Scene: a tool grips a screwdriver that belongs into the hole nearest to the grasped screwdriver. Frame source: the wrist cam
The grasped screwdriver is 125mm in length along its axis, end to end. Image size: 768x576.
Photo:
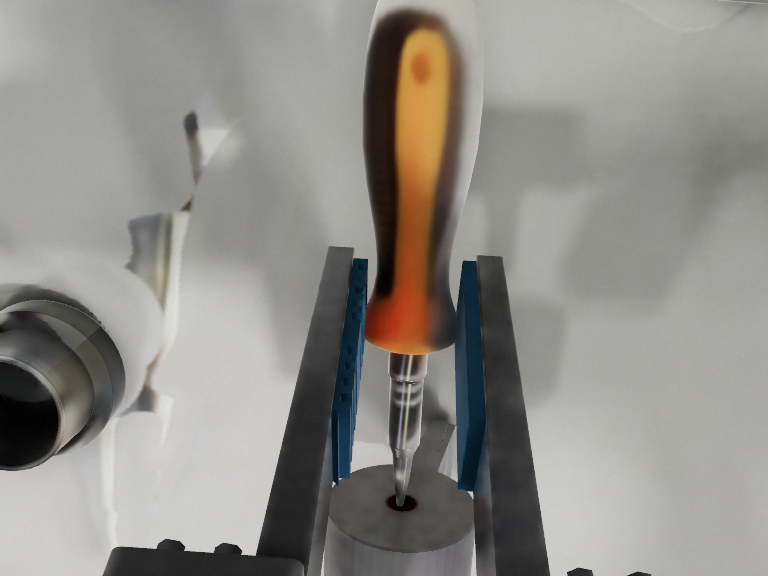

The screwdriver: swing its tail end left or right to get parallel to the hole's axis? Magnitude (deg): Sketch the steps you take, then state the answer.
Leading end at [400, 504]
50 mm back along its center line: [410, 316]
If it were straight, that would be at [414, 317]
The difference has a component of 3.9 px left
At about 4.3 px/mm, that's 3.9 / 4.3 = 0.9 mm
Its tail end leans asin(0.9 / 50) = 1° that way, so its leading end points right
=> Right, 1°
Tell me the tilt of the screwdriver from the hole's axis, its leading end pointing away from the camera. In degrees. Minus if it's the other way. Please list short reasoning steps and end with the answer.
If it were straight, the screwdriver would be seen about 57° from end-on
It's seen about 58° from end-on
Its tail end leans 58 - 57 = 1° away from the camera, so its leading end points towards the camera
=> -1
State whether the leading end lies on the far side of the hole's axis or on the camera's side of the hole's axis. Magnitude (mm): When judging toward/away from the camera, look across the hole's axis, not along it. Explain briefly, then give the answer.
Leading end at [400, 504], hole at [401, 502]
Gap along the axis ≈ 0.6 mm
Pushed straight in, it lands at [399, 506]
Its miss has a component of 3.9 px towards the camera
Scale that way ≈ 2.25 px/mm
Offset = 3.9 / 2.25 = 1.7 mm
=> Camera's side, 1.7 mm
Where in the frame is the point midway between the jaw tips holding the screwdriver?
[412, 292]
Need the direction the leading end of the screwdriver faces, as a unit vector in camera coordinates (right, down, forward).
[-0.04, 0.96, 0.28]
